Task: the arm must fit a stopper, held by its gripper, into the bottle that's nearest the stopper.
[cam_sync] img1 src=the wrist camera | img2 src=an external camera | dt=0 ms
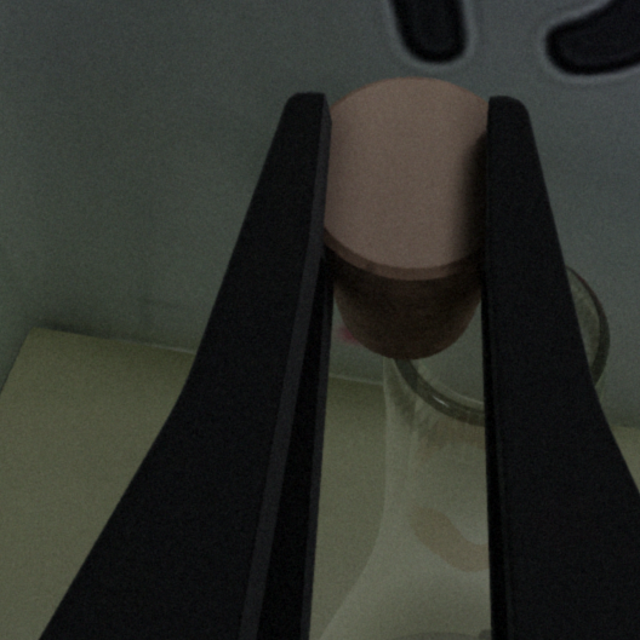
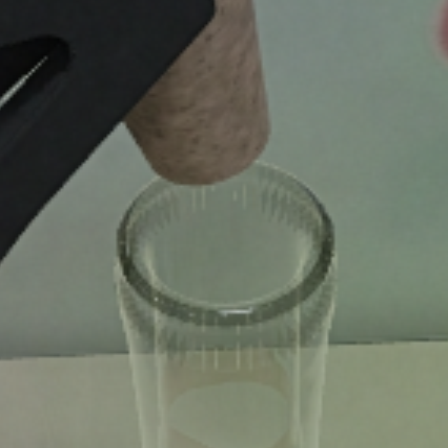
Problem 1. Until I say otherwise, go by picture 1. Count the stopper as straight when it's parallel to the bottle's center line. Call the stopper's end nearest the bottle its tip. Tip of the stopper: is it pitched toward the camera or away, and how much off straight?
Away, 12°
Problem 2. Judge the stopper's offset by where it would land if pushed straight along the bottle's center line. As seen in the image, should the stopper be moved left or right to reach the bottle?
Right
